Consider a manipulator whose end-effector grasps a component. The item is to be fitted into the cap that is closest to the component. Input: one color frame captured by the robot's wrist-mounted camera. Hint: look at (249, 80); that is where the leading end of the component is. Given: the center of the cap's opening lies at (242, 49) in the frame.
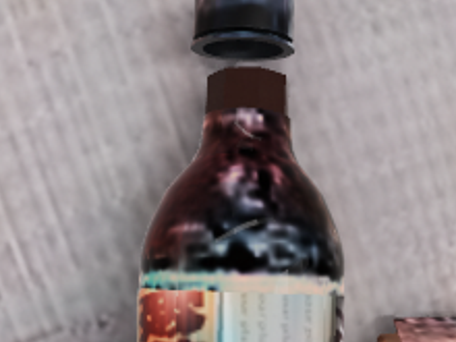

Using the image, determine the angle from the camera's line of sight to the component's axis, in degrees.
70
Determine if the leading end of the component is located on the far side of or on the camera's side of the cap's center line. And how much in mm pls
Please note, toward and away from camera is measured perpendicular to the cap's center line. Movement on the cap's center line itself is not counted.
Can't tell exactly from this view: somewhere between 6 mm to the camera's side and 5 mm to the far side. A closer look or another angle would help.
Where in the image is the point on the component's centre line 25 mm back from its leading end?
(246, 158)
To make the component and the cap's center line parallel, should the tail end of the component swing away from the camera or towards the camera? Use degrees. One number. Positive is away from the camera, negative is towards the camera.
8
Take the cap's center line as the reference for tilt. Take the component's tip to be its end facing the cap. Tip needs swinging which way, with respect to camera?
Toward the camera.
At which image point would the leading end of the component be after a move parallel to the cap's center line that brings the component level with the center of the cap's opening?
(249, 52)
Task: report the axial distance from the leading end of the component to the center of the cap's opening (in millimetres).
9
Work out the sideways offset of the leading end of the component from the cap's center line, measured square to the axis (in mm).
4
